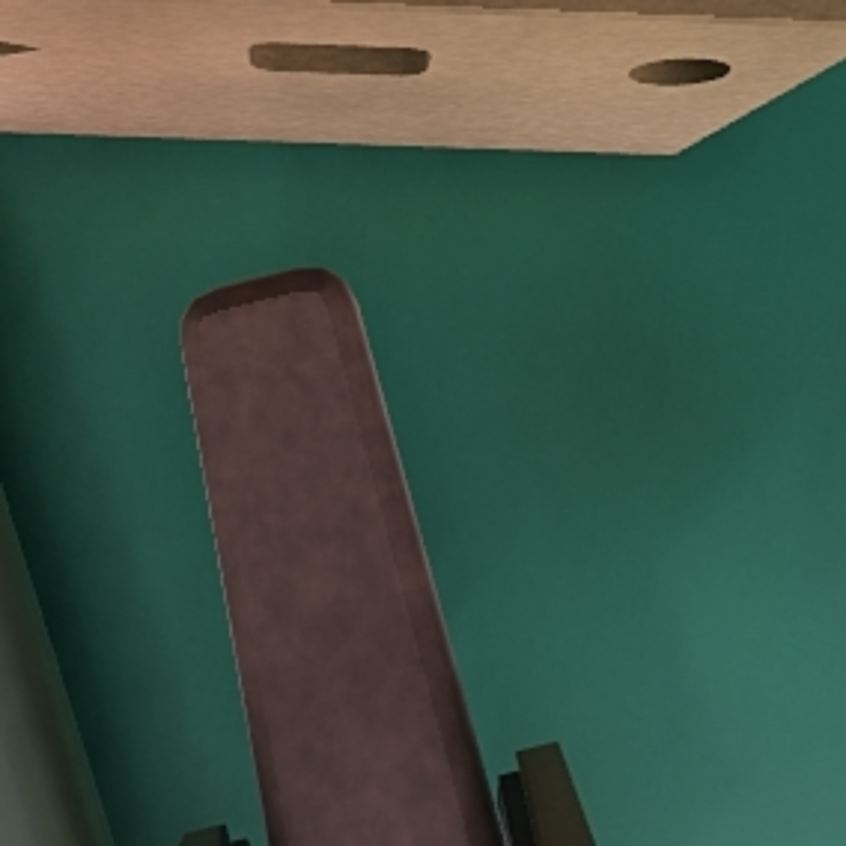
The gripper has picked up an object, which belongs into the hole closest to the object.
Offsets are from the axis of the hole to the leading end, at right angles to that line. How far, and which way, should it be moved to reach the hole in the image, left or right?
7 mm right
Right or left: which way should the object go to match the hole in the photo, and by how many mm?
Right, 7 mm
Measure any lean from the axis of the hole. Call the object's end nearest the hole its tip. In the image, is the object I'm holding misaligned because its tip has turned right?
No
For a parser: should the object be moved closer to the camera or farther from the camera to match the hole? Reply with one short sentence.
It should be moved closer to the camera.
